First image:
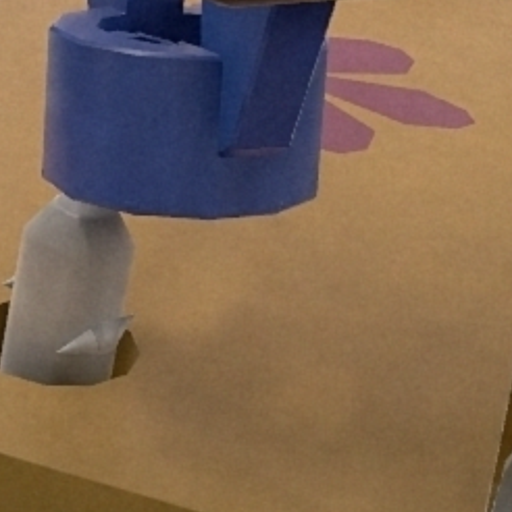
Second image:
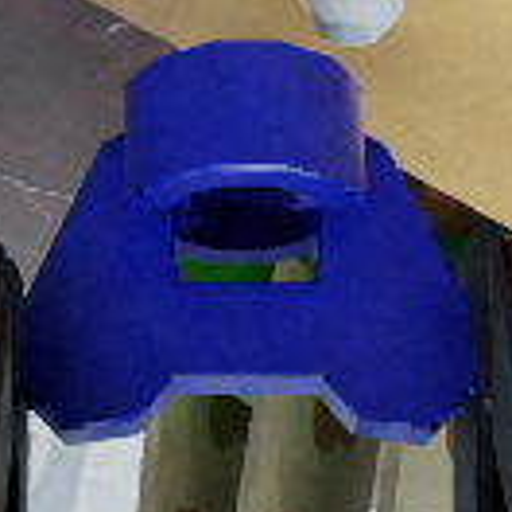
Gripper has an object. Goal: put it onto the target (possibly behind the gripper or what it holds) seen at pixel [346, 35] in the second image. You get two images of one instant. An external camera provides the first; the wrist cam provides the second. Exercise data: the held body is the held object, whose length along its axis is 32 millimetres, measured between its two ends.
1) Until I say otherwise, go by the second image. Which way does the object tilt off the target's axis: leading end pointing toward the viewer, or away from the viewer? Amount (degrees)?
away, 3 degrees

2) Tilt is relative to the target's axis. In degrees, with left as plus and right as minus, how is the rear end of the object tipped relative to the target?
-10°

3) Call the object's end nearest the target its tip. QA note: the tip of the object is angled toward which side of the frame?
Left

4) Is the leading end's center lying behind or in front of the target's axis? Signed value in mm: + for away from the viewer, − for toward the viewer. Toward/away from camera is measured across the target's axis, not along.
3.7

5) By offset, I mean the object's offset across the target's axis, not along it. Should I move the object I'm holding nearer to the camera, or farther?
I should move it nearer.
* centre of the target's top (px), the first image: (86, 203)
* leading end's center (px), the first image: (182, 183)
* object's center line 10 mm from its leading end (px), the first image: (189, 58)
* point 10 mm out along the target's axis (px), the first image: (107, 90)
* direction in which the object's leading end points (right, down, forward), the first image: [-0.07, 0.98, 0.18]
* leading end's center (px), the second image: (241, 94)
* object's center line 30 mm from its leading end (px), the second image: (247, 415)
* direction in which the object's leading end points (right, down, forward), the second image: [-0.01, -0.92, 0.40]
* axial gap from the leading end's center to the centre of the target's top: 5.6 mm
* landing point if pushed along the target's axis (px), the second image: (251, 38)
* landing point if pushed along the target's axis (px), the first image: (169, 248)
